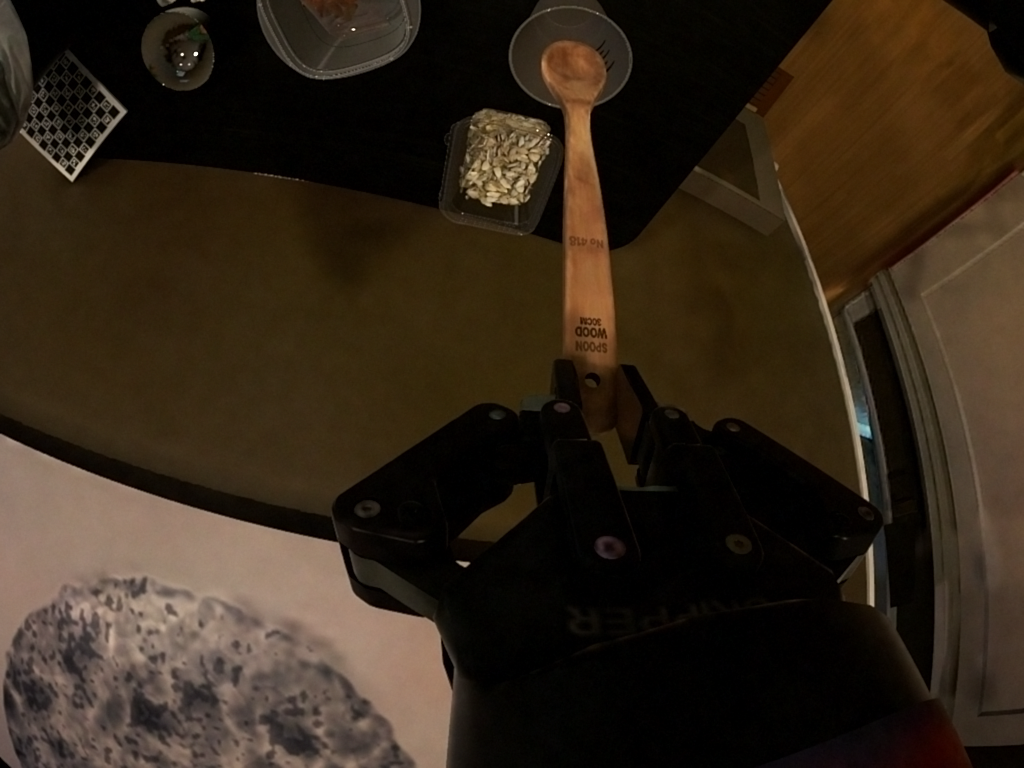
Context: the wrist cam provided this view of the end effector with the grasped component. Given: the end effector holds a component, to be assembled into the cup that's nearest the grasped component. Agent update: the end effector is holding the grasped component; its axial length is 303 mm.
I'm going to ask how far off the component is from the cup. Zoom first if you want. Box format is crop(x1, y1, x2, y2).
crop(440, 0, 700, 260)
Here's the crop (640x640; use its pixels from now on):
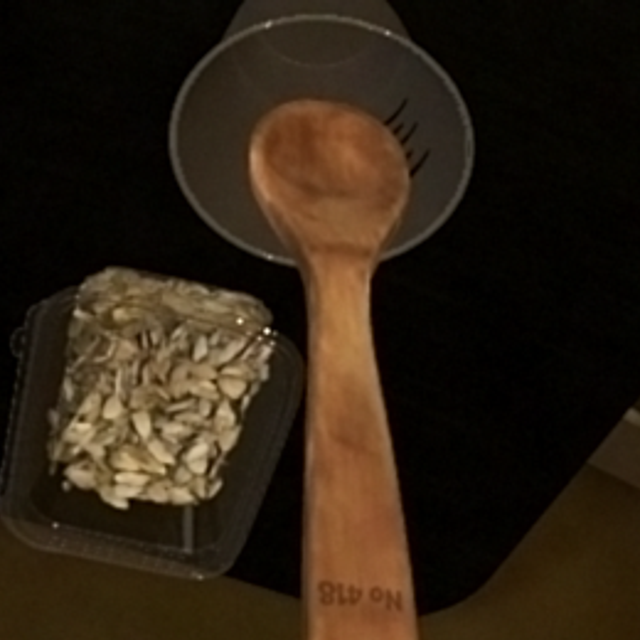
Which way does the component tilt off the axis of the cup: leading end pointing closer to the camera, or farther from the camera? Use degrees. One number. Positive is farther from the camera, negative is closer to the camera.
-4
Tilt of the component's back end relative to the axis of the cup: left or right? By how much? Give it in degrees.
right, 1°
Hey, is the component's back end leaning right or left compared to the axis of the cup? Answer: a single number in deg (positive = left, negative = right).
-1
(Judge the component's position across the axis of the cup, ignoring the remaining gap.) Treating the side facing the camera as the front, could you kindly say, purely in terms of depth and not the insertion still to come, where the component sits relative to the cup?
In front of it
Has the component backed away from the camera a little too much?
No
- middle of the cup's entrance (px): [321, 149]
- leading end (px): [323, 108]
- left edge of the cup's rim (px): [176, 154]
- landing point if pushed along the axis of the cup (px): [323, 106]
